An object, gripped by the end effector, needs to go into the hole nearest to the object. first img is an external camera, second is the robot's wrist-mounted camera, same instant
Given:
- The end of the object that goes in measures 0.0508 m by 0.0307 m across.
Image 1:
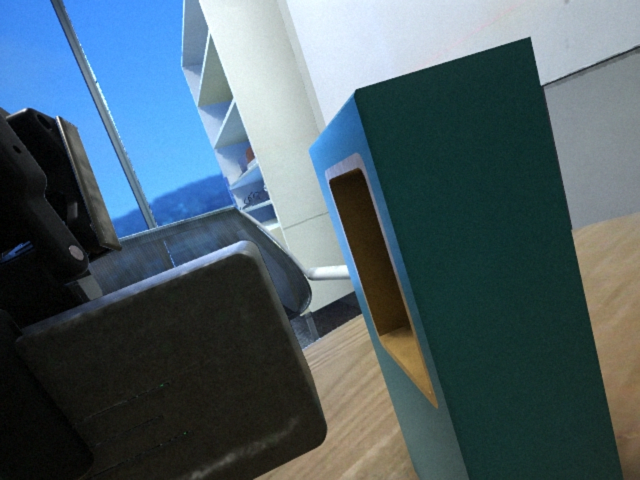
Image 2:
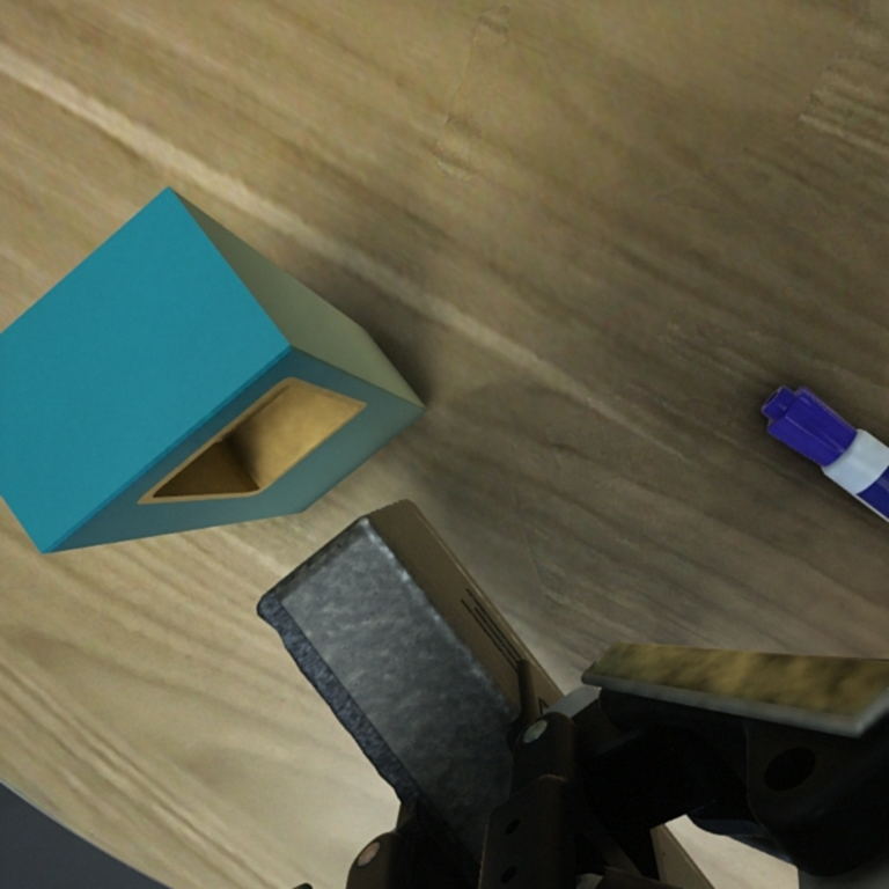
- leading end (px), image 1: (289, 325)
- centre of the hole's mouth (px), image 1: (372, 272)
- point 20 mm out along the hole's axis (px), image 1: (303, 299)
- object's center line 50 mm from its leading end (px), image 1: (103, 408)
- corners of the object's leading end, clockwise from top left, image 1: (255, 237), (313, 375), (332, 439), (251, 249)
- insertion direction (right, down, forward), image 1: [0.93, -0.34, 0.13]
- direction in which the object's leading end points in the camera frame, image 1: [0.92, -0.38, 0.13]
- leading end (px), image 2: (339, 542)
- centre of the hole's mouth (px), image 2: (269, 446)
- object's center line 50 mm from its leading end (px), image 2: (475, 719)
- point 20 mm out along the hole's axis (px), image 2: (322, 517)
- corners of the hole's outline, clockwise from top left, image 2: (146, 499), (285, 383), (360, 407), (258, 491)
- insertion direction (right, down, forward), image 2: [-0.61, -0.78, 0.12]
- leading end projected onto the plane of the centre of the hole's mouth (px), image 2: (272, 453)
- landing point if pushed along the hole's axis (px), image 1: (376, 291)

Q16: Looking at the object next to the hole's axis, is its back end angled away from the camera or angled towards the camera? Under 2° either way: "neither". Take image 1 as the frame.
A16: neither

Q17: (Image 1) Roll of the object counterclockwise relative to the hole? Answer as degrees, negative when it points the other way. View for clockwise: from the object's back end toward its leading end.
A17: +1

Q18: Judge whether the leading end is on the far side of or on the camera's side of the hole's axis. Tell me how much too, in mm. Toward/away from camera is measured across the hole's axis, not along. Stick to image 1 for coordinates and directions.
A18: far side, 4 mm

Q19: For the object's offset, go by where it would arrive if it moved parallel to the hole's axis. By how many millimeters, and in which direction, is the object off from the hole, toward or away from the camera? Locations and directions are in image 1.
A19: 4 mm away from the camera

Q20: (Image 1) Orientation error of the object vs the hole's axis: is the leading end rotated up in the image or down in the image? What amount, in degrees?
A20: up, 2°

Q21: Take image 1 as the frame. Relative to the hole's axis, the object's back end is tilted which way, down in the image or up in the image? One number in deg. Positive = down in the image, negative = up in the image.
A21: +2

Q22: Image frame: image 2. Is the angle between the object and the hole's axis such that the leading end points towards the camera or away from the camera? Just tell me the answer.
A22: towards

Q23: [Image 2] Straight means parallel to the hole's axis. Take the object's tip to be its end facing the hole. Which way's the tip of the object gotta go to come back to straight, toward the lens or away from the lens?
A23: Away
